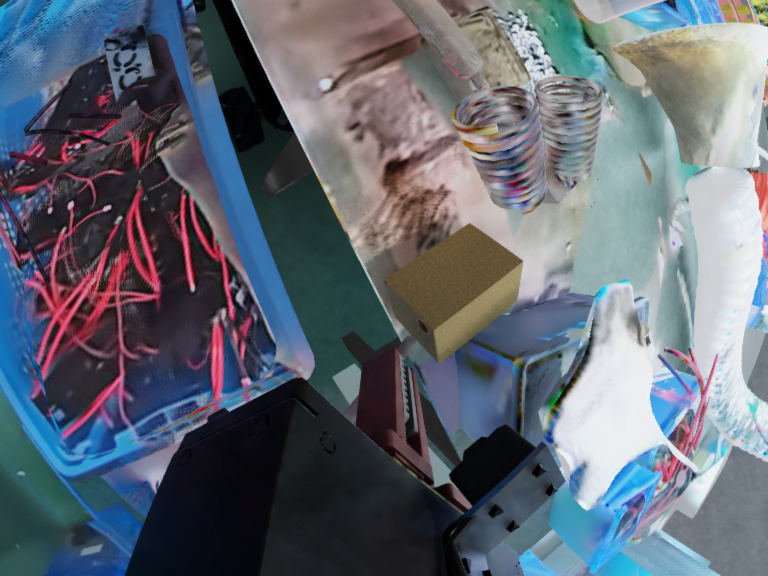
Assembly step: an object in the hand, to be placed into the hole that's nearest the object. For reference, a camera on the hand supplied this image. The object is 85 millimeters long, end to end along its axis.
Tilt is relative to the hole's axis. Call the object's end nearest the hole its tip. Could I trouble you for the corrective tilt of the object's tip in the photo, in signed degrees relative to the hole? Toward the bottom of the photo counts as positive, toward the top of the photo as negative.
+14.8°
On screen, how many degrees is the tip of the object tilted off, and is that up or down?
14.8°, up
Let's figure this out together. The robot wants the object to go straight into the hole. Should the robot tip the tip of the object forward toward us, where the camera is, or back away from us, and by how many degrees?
Forward toward us, 7.3 degrees.
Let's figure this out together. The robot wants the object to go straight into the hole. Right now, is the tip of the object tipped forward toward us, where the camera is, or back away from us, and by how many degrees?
Back away from us, 7.3 degrees.
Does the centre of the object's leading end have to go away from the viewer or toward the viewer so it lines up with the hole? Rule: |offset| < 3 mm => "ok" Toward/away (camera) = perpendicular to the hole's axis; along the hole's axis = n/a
Toward
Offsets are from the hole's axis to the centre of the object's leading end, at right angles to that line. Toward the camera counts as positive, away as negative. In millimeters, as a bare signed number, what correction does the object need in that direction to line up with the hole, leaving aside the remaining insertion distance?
7.1
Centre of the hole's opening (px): [422, 326]
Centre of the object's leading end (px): [413, 338]
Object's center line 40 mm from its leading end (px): [364, 398]
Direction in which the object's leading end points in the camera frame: [0.61, -0.69, 0.38]
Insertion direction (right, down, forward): [0.81, -0.54, 0.23]
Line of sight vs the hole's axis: 74.9°
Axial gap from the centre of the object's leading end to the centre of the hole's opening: 5.9 mm
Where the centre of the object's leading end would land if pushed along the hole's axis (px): [422, 331]
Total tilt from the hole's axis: 16.5°
